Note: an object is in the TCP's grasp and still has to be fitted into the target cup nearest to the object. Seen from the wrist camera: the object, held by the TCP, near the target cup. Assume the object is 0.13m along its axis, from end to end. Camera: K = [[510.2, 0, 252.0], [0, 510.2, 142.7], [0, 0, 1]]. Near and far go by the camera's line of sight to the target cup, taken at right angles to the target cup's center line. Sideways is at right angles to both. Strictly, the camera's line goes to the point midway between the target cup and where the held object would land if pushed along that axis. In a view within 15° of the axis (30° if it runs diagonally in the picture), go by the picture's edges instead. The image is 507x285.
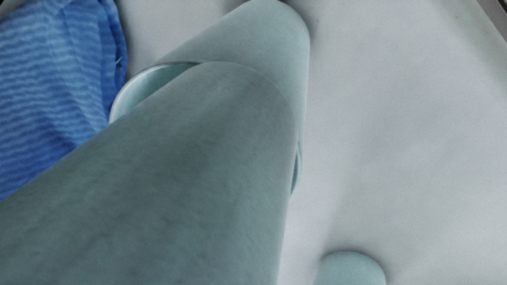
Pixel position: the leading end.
(231, 123)
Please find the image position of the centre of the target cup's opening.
(201, 154)
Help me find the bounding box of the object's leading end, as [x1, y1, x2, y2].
[167, 60, 298, 178]
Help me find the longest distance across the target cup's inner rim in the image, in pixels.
196 px
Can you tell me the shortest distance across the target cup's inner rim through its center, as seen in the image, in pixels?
148 px
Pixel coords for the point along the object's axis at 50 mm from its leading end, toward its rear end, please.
(183, 202)
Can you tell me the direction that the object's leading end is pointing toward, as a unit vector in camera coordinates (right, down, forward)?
[0.28, -0.54, 0.79]
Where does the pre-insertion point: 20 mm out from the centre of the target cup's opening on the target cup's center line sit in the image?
(185, 182)
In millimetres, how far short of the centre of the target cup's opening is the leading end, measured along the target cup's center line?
4.6 mm
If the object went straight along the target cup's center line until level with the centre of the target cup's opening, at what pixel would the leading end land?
(234, 117)
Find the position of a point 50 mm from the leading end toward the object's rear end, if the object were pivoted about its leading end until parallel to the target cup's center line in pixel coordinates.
(188, 203)
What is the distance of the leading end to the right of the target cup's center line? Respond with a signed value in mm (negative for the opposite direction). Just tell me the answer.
4.4
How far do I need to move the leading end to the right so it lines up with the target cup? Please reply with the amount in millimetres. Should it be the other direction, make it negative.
-4.4
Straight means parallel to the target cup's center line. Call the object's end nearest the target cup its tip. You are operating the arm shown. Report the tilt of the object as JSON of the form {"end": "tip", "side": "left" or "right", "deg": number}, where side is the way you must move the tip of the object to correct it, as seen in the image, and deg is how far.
{"end": "tip", "side": "left", "deg": 2}
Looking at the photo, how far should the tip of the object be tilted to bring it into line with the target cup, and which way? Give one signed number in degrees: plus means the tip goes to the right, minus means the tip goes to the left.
-2°
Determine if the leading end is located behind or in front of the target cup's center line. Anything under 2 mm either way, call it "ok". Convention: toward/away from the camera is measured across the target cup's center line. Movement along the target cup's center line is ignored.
In front
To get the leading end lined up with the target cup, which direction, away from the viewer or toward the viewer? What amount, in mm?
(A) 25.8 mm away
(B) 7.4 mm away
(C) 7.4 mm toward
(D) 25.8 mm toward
A
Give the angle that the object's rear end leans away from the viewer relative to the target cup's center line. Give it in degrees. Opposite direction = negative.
1
